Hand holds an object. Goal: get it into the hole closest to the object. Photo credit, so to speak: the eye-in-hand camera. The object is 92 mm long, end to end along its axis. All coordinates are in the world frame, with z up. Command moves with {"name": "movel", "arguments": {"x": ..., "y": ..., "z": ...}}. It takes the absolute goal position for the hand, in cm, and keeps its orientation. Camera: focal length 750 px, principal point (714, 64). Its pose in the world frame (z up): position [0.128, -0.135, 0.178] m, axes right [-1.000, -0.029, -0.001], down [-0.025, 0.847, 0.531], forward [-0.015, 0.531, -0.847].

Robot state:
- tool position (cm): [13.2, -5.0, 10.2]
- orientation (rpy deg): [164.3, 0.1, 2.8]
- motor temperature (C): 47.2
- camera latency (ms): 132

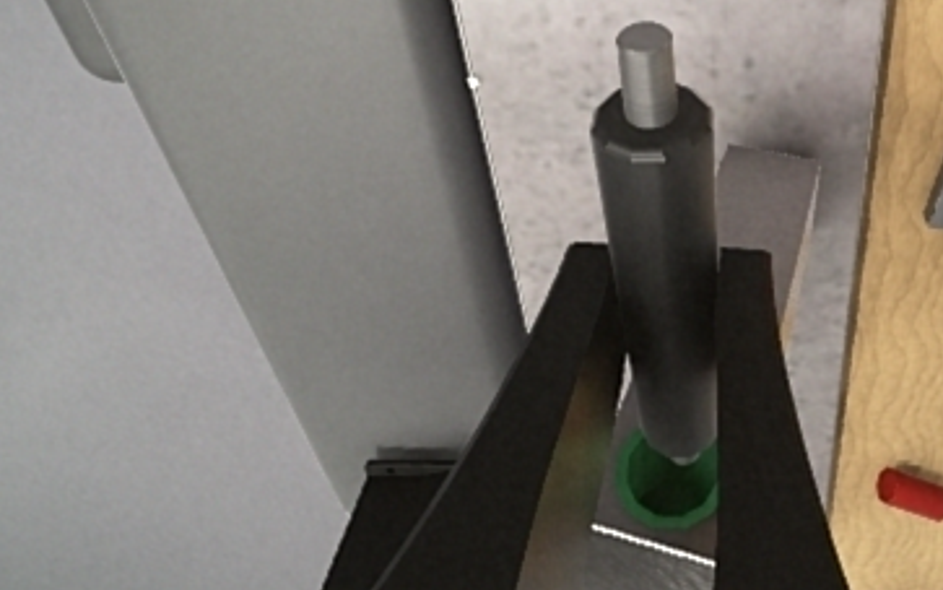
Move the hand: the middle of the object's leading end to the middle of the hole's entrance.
{"name": "movel", "arguments": {"x": 13.4, "y": -4.2, "z": 10.1}}
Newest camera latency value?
132 ms
